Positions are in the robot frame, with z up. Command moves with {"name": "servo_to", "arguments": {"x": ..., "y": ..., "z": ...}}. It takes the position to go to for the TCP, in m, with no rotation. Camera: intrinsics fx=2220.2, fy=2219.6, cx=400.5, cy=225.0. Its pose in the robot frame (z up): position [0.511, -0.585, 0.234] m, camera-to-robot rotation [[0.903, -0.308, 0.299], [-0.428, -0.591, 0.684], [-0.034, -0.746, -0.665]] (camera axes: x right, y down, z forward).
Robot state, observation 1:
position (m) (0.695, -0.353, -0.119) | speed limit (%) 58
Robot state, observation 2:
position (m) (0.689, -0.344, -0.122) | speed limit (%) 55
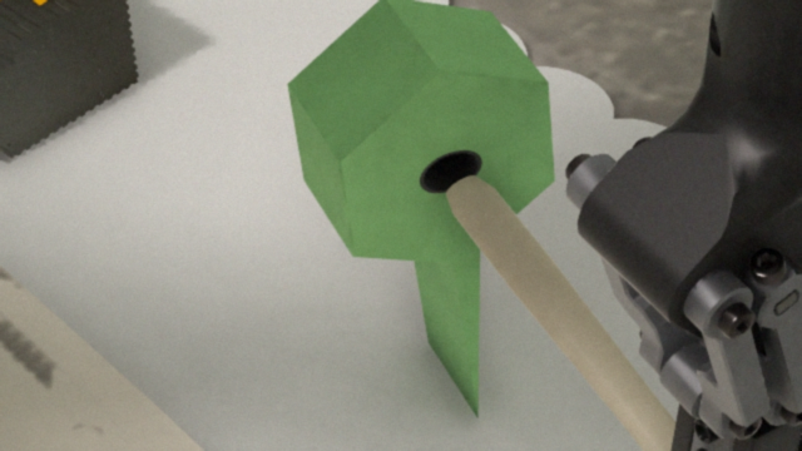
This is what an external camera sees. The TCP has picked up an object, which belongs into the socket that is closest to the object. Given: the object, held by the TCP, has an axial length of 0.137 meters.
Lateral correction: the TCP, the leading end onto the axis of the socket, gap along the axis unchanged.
{"name": "servo_to", "arguments": {"x": 0.689, "y": -0.344, "z": -0.122}}
